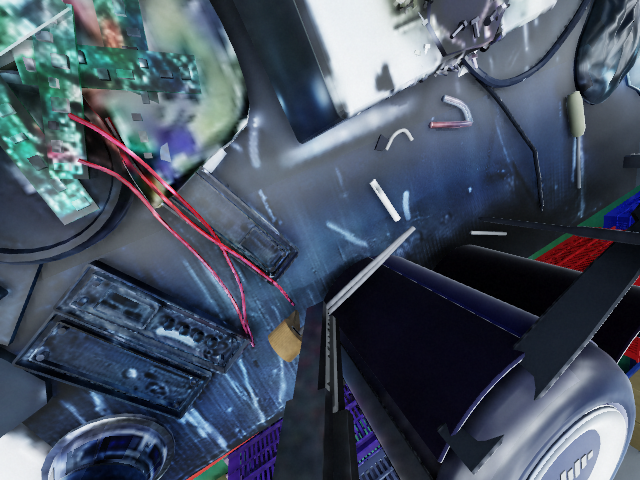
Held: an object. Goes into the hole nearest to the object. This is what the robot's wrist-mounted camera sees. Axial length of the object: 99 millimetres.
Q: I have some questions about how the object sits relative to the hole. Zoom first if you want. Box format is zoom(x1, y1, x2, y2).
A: zoom(250, 270, 350, 370)
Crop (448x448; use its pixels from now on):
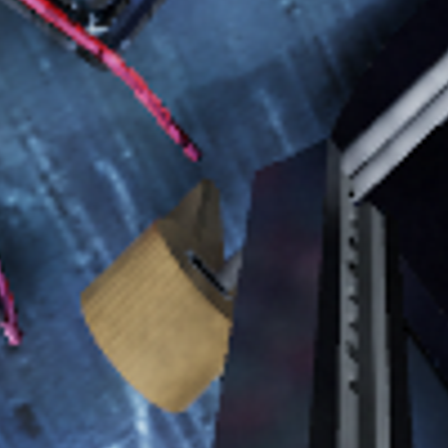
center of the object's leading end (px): (229, 289)
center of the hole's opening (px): (208, 274)
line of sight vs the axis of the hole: 77°
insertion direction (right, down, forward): [-0.72, 0.68, -0.10]
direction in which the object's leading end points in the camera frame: [-0.73, 0.69, -0.02]
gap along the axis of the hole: 0.0014 m
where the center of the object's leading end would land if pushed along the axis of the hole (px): (222, 296)
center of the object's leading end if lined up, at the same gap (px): (215, 268)
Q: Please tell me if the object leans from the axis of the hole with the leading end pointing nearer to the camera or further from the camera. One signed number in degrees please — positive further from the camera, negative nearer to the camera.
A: +4
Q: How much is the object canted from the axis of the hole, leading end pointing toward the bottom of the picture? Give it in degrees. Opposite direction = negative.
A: -1
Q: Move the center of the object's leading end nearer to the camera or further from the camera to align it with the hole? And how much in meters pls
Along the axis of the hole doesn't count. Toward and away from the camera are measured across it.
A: Can't tell exactly from this view: probably between 0.0050 m nearer and 0.0070 m further. A closer look or another angle would help.
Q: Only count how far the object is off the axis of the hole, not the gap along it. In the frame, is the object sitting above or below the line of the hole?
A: Below
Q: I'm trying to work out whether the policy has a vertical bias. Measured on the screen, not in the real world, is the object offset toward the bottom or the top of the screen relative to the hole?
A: Bottom
